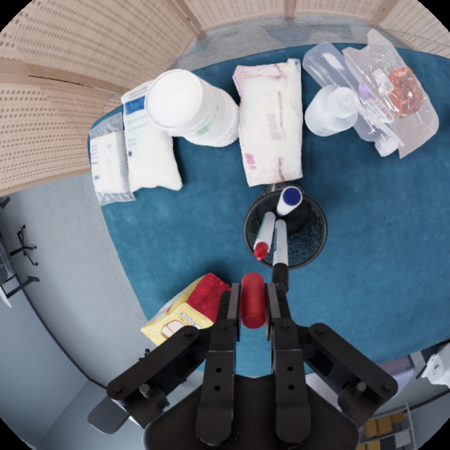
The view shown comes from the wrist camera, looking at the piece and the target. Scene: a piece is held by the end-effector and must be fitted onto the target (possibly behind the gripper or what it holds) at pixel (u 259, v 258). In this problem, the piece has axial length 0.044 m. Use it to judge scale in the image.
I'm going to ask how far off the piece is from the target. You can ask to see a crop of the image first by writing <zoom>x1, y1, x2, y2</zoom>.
<zoom>200, 220, 300, 320</zoom>
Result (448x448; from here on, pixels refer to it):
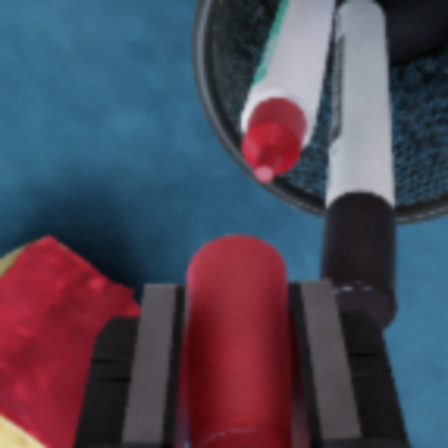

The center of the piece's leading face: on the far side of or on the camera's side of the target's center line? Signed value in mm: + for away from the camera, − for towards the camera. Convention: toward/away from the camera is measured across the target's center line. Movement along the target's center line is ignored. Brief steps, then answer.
Leading end at (236,275), target at (264,174)
Gap along the axis ≈ 27.7 mm
Pushed straight on, it lands at (253,196)
Its miss has a component of 24.4 px away from the camera
Scale that way ≈ 4.34 px/mm
Offset = 24.4 / 4.34 = 5.6 mm
Answer: 5.6

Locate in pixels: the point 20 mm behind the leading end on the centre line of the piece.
(239,349)

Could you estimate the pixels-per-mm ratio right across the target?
5.0

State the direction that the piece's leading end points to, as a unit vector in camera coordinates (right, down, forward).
[0.10, -0.35, 0.93]

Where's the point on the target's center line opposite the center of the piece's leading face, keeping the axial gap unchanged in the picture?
(249,251)
